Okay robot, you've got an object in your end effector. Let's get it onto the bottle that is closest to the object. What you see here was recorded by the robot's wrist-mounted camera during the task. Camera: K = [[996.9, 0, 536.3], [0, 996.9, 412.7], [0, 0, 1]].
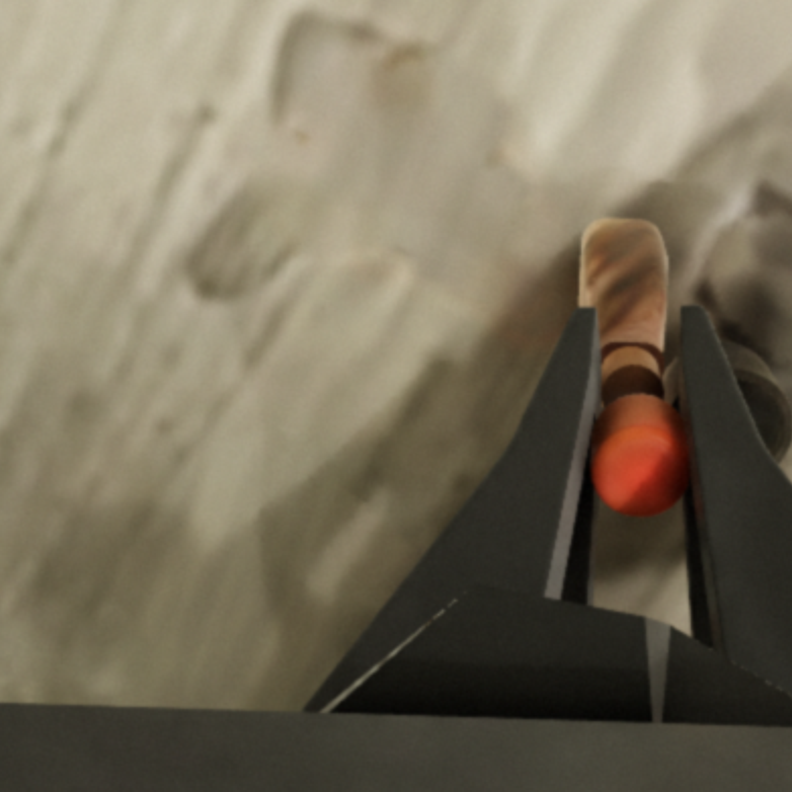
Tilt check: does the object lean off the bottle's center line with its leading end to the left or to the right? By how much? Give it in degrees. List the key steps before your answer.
Leading end at (639, 436)
10 mm back along its center line: (640, 465)
If it were straight, that would be at (644, 466)
The difference has a component of 4.1 px to the left
At about 8.19 px/mm, that's 4.1 / 8.19 = 0.5 mm
Its rear end leans asin(0.5 / 10) = 3° that way, so its leading end points to the right
Answer: Right, 3°
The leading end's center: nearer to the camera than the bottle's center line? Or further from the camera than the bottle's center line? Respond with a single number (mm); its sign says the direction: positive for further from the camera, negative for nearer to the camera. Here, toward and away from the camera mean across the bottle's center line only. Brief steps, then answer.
Leading end at (639, 436), bottle at (632, 394)
Gap along the axis ≈ 16.8 mm
Pushed straight on, it lands at (632, 394)
Its miss has a component of 0.1 px nearer to the camera
Scale that way ≈ 6.37 px/mm
Offset = 0.1 / 6.37 = 0.0 mm
Answer: 0.0
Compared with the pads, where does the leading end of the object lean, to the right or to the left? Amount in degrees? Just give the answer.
Left, 1°
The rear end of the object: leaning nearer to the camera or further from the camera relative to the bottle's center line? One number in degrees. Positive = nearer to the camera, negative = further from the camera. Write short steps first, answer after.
If it were straight, the object would be seen about 22° from end-on
It's seen about 20° from end-on
Its rear end leans 22 - 20 = 2° nearer to the camera, so its leading end points further from the camera
Answer: 2
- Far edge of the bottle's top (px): (637, 423)
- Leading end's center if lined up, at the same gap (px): (639, 436)
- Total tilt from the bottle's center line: 3°
